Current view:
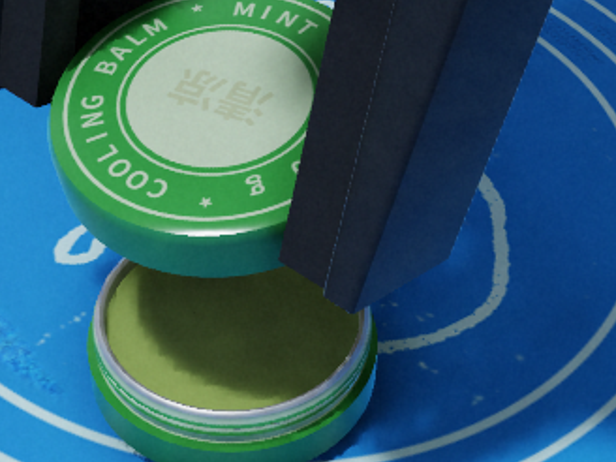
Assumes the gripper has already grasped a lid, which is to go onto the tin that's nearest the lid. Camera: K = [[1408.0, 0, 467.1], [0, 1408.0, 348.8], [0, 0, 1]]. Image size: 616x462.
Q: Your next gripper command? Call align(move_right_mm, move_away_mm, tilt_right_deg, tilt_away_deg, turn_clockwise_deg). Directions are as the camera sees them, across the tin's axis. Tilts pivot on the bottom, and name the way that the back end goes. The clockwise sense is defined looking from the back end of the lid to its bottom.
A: align(-0.2, -5.2, 7, 7, 0)
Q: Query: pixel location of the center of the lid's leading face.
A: [229, 142]
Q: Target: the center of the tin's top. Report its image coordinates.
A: [233, 309]
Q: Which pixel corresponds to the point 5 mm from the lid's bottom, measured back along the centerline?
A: [224, 117]
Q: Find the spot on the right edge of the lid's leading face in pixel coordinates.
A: [397, 128]
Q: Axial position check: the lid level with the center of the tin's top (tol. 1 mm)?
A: no
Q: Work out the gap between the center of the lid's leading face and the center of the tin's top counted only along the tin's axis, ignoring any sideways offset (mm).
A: 28.3 mm
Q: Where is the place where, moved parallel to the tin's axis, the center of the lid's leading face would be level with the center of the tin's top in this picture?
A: [234, 284]
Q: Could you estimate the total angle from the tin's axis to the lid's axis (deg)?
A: 10°
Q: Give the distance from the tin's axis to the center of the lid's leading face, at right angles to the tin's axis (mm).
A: 5.2 mm
